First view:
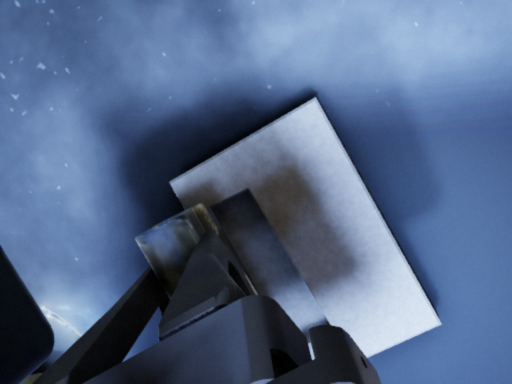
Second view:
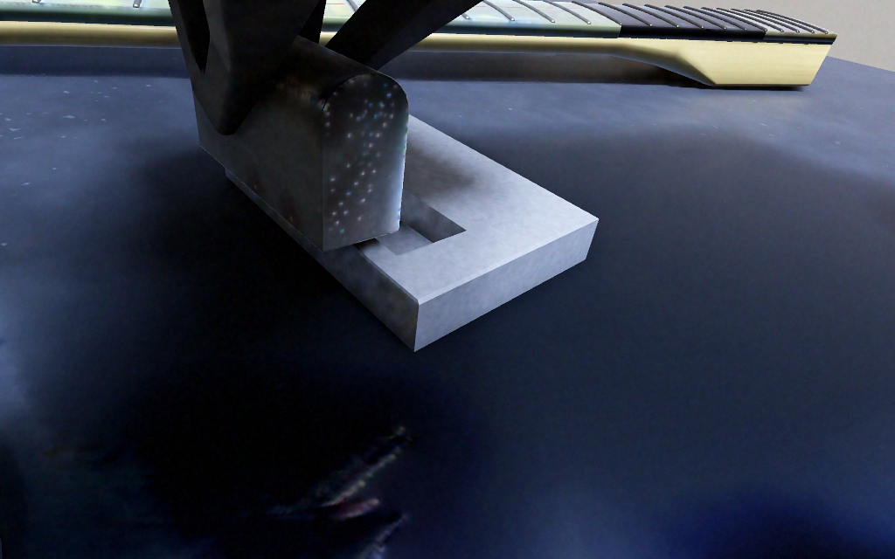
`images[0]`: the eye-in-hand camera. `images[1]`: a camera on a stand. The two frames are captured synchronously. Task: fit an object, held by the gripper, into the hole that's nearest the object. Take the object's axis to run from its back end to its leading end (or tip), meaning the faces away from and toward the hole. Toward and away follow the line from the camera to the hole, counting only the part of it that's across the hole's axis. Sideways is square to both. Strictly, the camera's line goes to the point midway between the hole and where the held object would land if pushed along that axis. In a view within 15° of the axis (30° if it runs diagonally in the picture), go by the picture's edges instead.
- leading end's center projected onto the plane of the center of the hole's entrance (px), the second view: (291, 194)
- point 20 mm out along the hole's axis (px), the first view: (260, 288)
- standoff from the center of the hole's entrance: 2.6 mm
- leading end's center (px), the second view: (290, 185)
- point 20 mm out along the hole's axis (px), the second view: (357, 113)
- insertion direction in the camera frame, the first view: [0.16, -0.17, 0.97]
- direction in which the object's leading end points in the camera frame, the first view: [0.14, -0.13, 0.98]
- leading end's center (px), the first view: (223, 282)
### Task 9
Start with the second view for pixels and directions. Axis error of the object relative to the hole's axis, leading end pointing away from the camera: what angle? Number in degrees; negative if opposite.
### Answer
-2.5
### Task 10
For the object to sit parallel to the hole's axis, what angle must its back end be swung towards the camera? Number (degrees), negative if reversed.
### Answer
2.5
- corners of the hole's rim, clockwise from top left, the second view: (263, 148), (326, 135), (466, 230), (399, 257)
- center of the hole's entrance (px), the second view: (356, 186)
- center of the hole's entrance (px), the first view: (268, 271)
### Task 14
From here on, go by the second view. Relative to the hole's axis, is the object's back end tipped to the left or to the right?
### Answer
right
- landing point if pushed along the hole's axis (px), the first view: (225, 280)
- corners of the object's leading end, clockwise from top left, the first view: (160, 222), (204, 198), (287, 342), (242, 364)
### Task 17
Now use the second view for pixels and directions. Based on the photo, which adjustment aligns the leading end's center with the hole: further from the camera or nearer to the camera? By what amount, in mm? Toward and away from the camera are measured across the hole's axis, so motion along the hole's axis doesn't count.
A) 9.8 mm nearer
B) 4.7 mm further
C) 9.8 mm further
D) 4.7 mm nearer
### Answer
B
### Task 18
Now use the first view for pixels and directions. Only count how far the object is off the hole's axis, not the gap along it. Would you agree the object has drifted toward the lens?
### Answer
No
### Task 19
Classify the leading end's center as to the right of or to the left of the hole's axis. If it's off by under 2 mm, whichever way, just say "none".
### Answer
left
